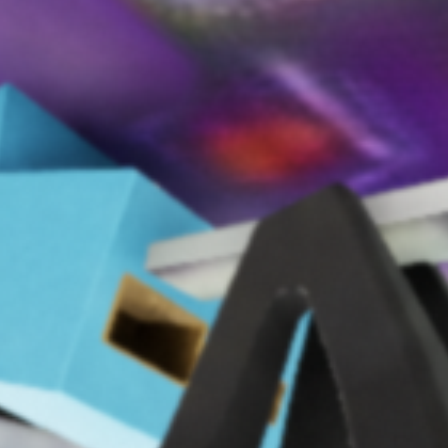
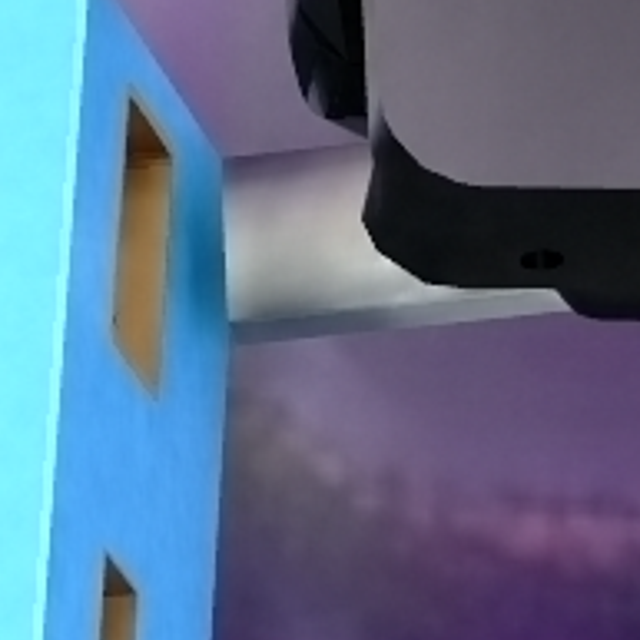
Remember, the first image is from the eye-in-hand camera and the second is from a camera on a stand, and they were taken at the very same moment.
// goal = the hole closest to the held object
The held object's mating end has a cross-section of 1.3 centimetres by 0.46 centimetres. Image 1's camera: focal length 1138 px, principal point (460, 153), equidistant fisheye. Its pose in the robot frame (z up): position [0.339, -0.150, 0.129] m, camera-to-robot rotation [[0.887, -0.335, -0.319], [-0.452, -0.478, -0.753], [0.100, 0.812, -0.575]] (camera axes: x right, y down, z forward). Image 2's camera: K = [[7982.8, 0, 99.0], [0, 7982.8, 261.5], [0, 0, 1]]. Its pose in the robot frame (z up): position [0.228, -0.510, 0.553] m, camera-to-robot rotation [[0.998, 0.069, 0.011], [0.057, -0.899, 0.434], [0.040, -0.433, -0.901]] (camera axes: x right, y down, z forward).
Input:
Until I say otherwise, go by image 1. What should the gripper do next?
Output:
Swing the held object's back end 9° down in the image and 2° farther from the camera, pivoting on its leading end. Turn it 3° clockwise, as seen from its back end. Shift the held object 9.2 mm down in the image. Then slide it straight in.
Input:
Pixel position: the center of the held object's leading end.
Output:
(178, 272)
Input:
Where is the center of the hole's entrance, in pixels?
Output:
(157, 332)
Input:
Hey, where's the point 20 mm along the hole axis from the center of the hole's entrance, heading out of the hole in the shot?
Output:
(258, 342)
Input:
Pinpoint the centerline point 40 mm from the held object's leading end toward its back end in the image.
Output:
(396, 232)
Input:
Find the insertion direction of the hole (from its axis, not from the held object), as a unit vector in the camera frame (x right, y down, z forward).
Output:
[-0.87, 0.03, 0.50]
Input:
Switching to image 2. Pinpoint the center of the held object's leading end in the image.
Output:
(229, 251)
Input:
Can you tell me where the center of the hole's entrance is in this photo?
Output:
(143, 241)
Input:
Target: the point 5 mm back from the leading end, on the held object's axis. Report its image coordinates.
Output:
(299, 244)
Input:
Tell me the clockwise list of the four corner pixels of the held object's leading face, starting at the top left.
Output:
(220, 155), (231, 182), (238, 348), (228, 322)
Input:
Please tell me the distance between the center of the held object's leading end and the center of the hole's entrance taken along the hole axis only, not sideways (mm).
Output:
3.5 mm
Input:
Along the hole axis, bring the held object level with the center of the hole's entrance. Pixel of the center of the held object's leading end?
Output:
(183, 256)
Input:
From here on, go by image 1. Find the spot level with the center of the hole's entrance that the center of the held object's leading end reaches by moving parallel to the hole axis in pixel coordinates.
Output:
(161, 272)
